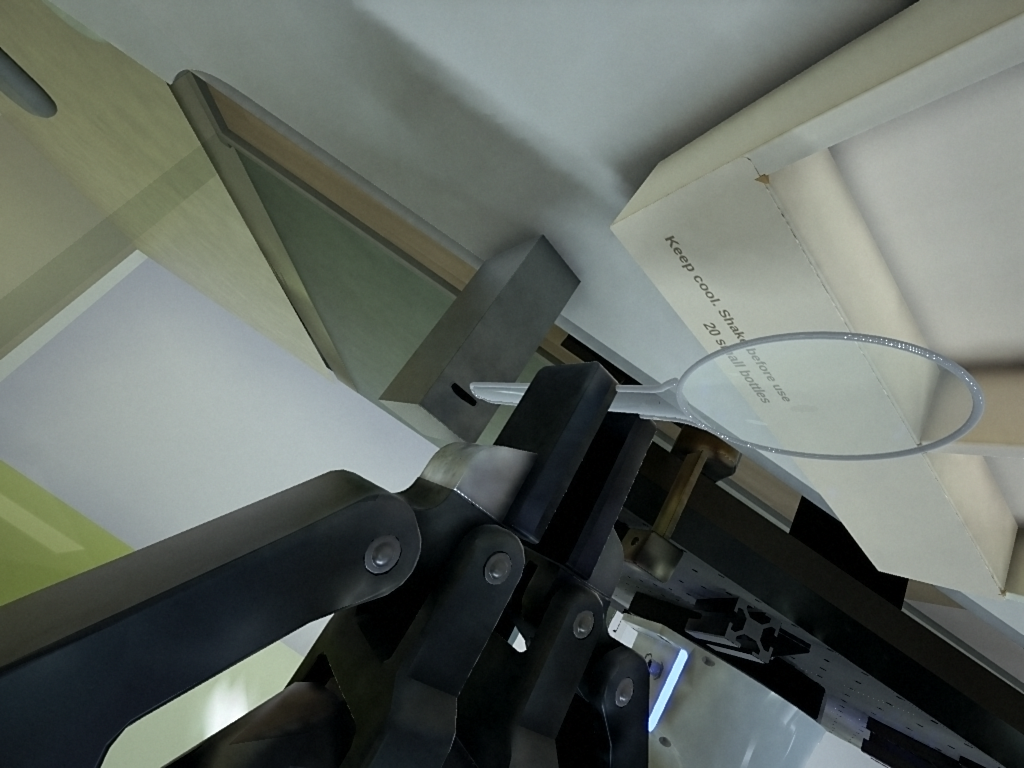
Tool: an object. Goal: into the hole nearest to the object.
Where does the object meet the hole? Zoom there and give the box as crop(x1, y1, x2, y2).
crop(430, 320, 540, 430)
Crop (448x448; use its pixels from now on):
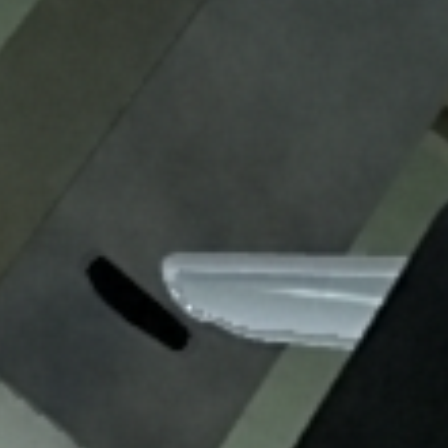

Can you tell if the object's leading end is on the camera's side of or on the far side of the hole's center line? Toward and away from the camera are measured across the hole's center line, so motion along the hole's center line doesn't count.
far side

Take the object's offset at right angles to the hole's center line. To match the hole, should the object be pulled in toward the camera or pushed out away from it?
Pulled in
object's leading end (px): (186, 298)
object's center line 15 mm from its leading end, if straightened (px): (281, 303)
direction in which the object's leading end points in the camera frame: [-0.56, 0.00, 0.83]
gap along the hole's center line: 3.5 mm
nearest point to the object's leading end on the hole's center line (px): (157, 308)
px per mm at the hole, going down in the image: 12.0
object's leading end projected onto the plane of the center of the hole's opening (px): (165, 297)
